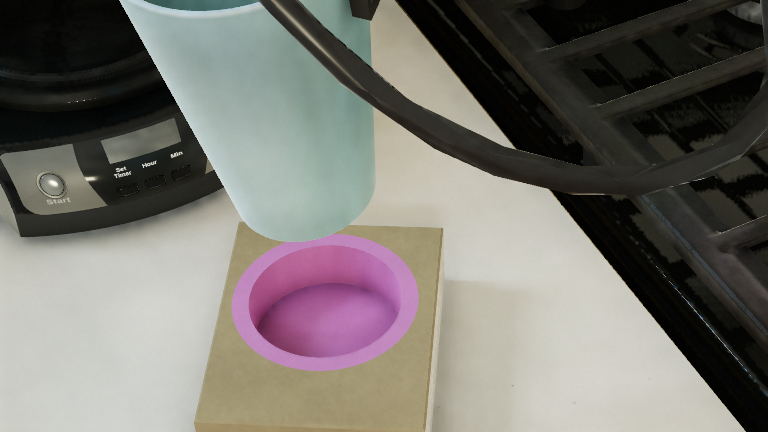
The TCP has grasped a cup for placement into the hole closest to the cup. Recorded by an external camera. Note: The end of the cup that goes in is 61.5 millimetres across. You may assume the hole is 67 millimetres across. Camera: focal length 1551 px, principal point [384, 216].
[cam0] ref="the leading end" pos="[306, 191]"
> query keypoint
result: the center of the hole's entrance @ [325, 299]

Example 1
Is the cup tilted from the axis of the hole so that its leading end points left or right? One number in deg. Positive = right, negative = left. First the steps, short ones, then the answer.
Leading end at [306, 191]
50 mm back along its center line: [280, 99]
If it were straight, that would be at [296, 91]
The difference has a component of 16.0 px left
At about 2.72 px/mm, that's 16.0 / 2.72 = 5.9 mm
Its top leans asin(5.9 / 50) = 7° that way, so its leading end points right
Final answer: 7

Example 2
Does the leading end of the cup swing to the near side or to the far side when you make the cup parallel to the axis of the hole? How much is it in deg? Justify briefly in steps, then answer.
If it were straight, the cup would be seen about 47° from end-on
It's seen about 45° from end-on
Its top leans 47 - 45 = 2° to the near side, so its leading end points to the far side
Final answer: near side, 2°

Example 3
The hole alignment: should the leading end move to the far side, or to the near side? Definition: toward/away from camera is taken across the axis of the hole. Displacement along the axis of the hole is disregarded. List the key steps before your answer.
Leading end at [306, 191], hole at [325, 299]
Gap along the axis ≈ 82.5 mm
Pushed straight in, it lands at [321, 332]
Its miss has a component of 32.6 px to the near side
Scale that way ≈ 1.7 px/mm
Offset = 32.6 / 1.7 = 19.2 mm
Final answer: far side

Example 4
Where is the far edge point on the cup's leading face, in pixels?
[301, 142]

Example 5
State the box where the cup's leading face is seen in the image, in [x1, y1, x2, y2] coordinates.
[238, 141, 375, 244]

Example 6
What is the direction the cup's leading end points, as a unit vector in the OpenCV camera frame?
[0.15, 0.67, 0.73]
